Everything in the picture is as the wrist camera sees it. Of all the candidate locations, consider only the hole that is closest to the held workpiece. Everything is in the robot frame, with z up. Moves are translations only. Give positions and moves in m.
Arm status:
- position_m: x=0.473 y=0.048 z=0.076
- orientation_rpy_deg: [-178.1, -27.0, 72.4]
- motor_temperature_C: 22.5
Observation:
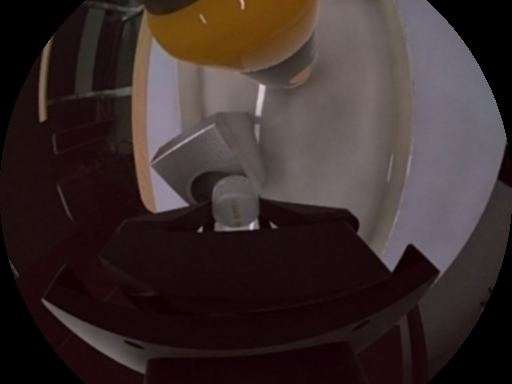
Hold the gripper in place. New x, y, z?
x=0.473 y=0.048 z=0.076
